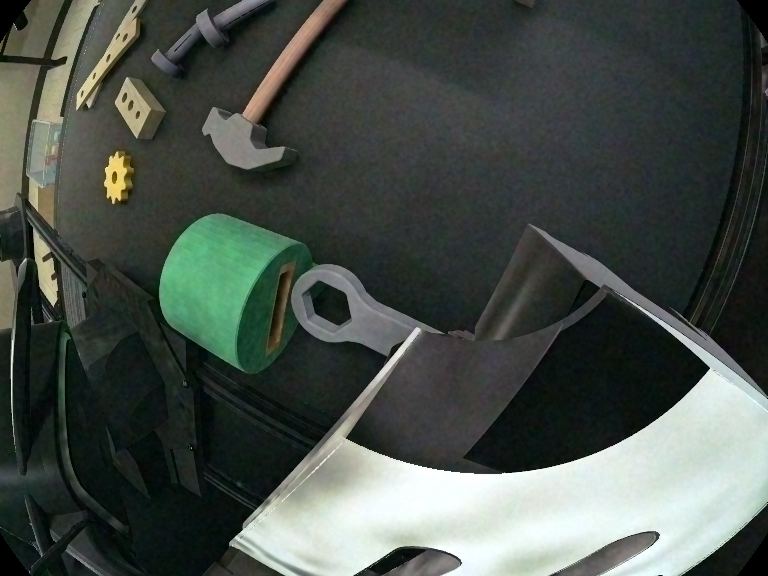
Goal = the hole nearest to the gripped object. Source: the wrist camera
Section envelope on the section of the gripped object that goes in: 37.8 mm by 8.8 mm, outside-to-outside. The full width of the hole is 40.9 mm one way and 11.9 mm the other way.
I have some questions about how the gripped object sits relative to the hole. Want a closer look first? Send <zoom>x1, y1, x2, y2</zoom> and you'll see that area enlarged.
<zoom>240, 200, 440, 400</zoom>
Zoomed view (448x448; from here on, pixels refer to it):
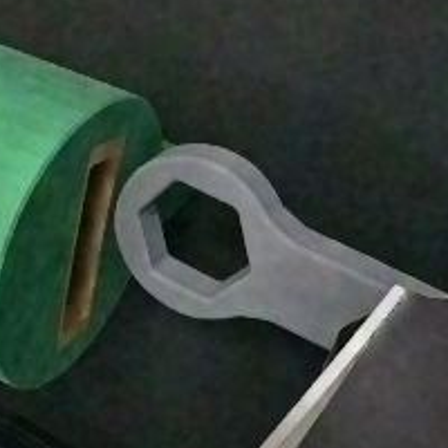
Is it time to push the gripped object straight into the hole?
No. Swing the gripped object's tail end 3° up in the image, pivoting on its leading end. Twist it 7° clockwise, as seen from its tail end. Move the gripped object 12.9 mm down in the image and 4.0 mm towards the camera. Then push it straight in.
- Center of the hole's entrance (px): (88, 247)
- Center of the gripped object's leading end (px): (125, 198)
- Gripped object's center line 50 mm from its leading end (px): (333, 298)
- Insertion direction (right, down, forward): [-0.92, -0.36, 0.12]
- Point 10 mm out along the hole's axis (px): (128, 265)
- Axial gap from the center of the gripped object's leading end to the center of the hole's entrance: 1.7 mm
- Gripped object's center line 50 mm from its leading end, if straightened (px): (337, 287)
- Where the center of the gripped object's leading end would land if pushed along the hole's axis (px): (118, 195)
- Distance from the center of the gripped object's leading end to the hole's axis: 13.5 mm
